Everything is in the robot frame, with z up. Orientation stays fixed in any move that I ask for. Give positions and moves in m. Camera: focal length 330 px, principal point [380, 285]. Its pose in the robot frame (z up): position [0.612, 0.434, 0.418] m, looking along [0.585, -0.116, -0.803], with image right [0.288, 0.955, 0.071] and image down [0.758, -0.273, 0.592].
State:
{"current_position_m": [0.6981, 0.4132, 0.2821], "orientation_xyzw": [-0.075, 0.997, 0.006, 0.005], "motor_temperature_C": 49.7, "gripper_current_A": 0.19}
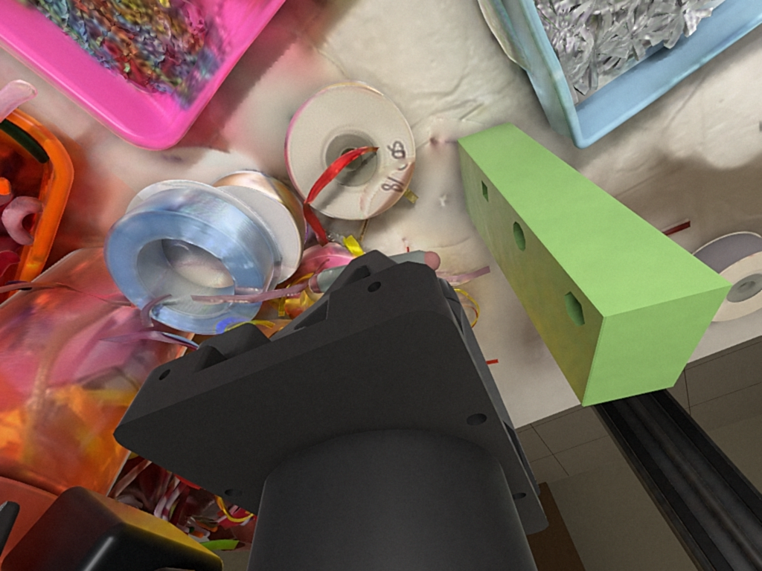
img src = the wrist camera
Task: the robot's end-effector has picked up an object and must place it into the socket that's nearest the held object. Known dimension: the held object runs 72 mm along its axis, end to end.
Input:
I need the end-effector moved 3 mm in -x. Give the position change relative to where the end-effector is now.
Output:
[-0.0030, 0.0000, 0.0000]
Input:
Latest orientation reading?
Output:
[-0.075, 0.997, 0.006, 0.005]
